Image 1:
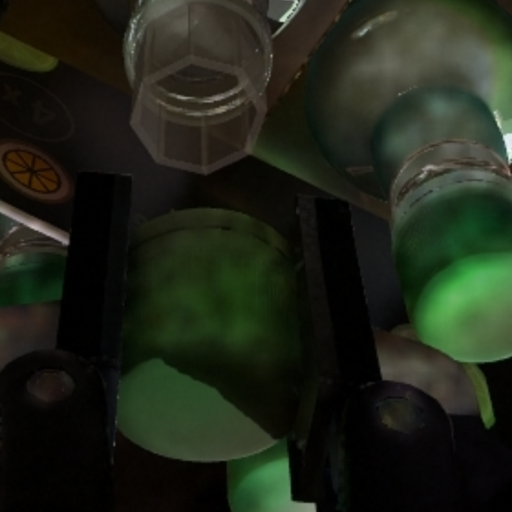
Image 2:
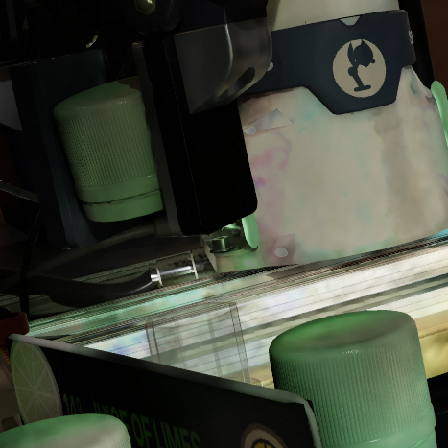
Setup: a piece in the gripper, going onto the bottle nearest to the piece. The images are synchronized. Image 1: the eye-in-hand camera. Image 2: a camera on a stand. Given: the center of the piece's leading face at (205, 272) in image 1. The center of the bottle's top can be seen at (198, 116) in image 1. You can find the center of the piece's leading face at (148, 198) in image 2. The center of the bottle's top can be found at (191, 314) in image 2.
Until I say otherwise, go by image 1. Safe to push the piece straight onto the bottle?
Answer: No. Tilt the piece's rear end 10.4 deg nearer to the camera, pivoting on its leading end. Move the piece 9.0 mm nearer to the camera. Then guide it straight on.
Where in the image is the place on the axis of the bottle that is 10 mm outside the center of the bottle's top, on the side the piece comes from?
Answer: (198, 151)
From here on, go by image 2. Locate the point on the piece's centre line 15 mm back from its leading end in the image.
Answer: (126, 127)
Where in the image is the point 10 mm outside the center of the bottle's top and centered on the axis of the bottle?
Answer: (181, 268)
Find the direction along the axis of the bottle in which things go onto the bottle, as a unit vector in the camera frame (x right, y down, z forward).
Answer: [0.18, 0.98, 0.11]
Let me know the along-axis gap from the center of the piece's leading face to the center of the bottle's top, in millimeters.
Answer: 26.8 mm
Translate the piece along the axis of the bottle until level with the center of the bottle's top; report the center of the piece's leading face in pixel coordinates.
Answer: (174, 327)
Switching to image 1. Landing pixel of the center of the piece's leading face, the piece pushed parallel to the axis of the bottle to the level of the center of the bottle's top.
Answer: (204, 167)
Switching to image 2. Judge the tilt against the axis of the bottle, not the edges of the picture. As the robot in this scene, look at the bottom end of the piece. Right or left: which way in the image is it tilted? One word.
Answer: right
